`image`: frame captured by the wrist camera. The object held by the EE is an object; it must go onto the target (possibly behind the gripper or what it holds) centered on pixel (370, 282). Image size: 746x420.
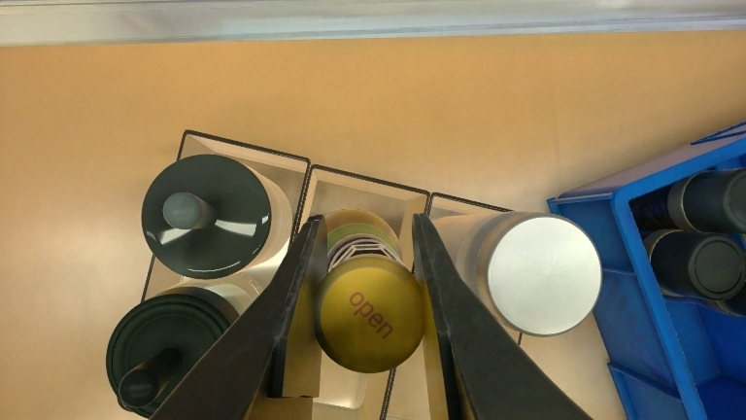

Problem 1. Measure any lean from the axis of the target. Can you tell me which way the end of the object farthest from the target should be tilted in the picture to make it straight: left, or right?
Right

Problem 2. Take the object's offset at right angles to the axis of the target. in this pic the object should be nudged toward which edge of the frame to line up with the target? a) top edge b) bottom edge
a

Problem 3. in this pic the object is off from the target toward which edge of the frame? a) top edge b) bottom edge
b

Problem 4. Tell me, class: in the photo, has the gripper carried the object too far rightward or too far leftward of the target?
It has carried it too far leftward.

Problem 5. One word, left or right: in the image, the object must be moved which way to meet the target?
right
